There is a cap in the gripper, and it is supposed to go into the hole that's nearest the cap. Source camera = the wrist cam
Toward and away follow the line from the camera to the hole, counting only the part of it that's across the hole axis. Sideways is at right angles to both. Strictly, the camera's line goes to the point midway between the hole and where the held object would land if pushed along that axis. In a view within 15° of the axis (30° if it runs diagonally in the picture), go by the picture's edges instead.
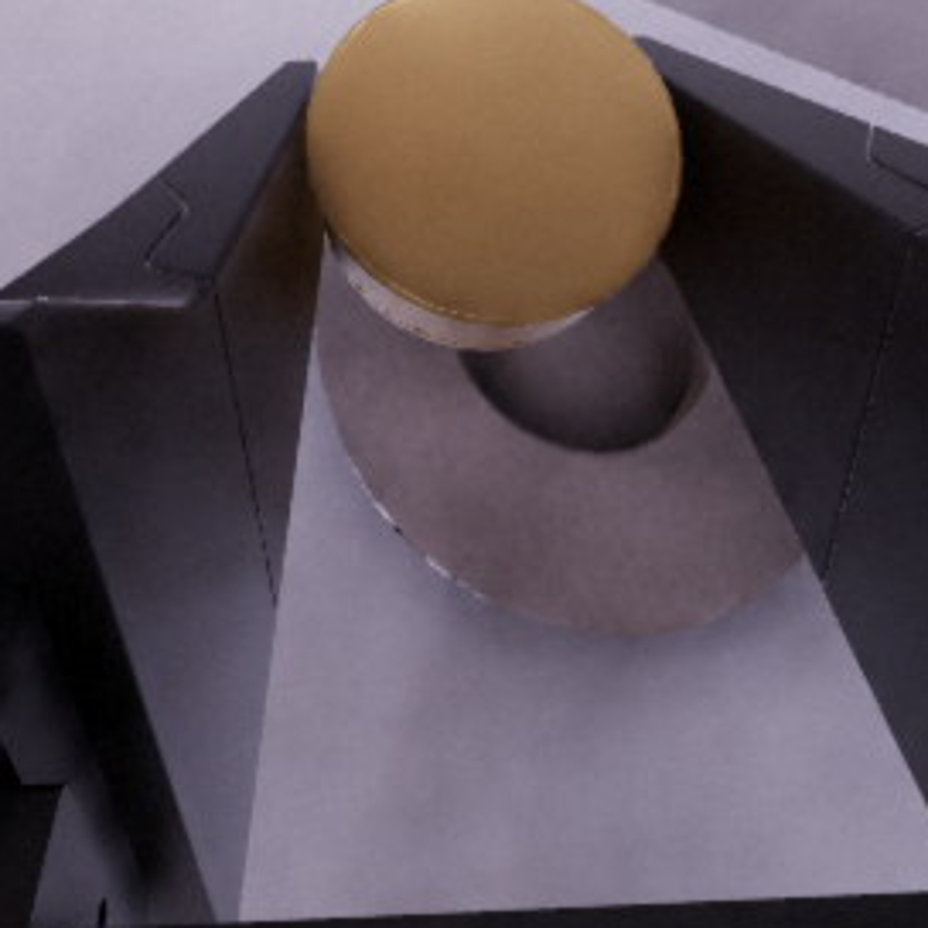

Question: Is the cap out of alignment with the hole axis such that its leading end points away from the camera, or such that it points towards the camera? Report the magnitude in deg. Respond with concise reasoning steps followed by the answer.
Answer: If it were straight, the cap would be seen about 22° from end-on
It's seen about 16° from end-on
Its tail end leans 22 - 16 = 6° towards the camera, so its leading end points away from the camera
Answer: 6 degrees away
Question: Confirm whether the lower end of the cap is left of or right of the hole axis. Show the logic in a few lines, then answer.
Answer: Leading end at (472, 191), hole at (578, 307)
Gap along the axis ≈ 30.4 mm
Pushed straight in, it lands at (455, 262)
Its miss has a component of 130.3 px left
Scale that way ≈ 6.86 px/mm
Offset = 130.3 / 6.86 = 19.0 mm
Answer: Left
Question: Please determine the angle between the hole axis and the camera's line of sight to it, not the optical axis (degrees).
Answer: 18
